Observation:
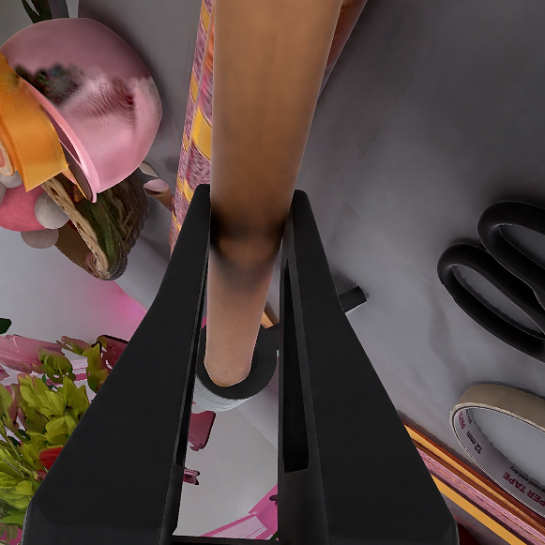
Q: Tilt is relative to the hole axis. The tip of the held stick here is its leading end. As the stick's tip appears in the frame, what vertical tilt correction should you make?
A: Tip tilted up

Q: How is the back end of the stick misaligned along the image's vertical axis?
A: Tilted up

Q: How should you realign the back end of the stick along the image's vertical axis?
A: Tilt it down

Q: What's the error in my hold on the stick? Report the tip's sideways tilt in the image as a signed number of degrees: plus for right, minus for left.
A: 6°

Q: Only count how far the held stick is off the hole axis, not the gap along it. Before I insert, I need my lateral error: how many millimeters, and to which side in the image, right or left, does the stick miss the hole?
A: 3.7 mm, left

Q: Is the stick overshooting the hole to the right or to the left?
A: left

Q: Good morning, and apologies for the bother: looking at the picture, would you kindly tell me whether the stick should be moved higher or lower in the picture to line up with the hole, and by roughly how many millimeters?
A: Higher, by 3.9 mm

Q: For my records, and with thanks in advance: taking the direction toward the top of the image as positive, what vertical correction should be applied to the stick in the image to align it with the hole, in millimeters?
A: +3.9 mm

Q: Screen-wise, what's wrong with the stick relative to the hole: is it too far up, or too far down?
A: It's too far down on the screen.
